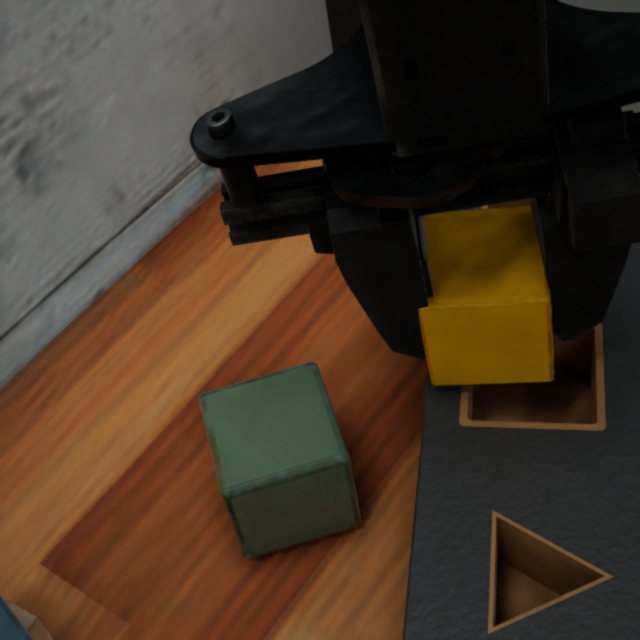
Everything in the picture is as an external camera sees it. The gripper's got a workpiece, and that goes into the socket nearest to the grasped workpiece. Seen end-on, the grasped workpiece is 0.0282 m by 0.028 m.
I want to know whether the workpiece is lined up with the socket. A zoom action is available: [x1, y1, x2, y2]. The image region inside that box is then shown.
[300, 160, 640, 500]
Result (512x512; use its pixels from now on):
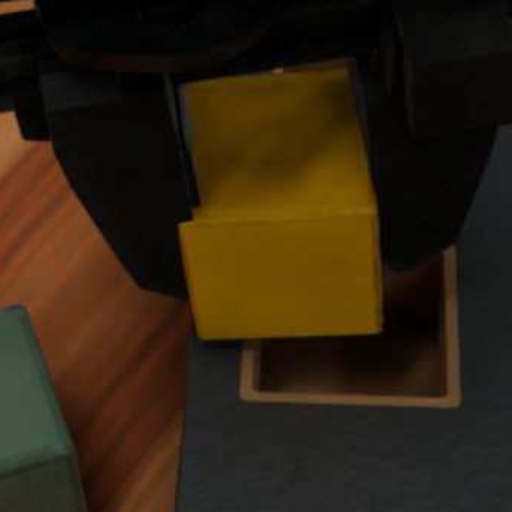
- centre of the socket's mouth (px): (350, 319)
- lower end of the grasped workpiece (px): (290, 266)
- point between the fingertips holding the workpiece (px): (284, 225)
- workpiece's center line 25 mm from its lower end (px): (277, 162)
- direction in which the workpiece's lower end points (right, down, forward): [0.20, 0.62, 0.76]
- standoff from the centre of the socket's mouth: 4.0 mm
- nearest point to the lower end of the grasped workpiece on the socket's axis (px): (350, 303)
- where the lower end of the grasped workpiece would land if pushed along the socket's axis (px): (290, 283)
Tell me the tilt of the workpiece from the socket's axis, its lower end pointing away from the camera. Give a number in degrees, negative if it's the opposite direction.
4
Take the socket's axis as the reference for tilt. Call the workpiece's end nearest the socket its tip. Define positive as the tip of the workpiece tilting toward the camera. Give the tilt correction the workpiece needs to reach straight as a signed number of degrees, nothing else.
4
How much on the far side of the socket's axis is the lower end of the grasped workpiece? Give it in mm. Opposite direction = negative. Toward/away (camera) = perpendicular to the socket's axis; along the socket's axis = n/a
7.3
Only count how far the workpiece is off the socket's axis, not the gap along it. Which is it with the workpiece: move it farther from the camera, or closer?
Move it closer to the camera, 7.3 mm.
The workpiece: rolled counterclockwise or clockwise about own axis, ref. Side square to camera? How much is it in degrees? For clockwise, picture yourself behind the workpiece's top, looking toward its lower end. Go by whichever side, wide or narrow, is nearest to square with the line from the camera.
clockwise, 5 deg
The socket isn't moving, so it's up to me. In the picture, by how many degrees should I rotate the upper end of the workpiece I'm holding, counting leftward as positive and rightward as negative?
-3°
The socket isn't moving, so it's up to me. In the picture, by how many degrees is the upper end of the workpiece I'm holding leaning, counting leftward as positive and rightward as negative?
3°
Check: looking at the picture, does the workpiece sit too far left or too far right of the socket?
Too far left
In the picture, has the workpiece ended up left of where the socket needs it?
Yes
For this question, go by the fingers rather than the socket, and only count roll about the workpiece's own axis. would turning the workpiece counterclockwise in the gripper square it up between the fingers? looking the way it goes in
yes
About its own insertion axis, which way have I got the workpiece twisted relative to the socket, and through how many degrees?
Counterclockwise, through 2 degrees.
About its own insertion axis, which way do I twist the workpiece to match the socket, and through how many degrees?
Clockwise, through 2 degrees.
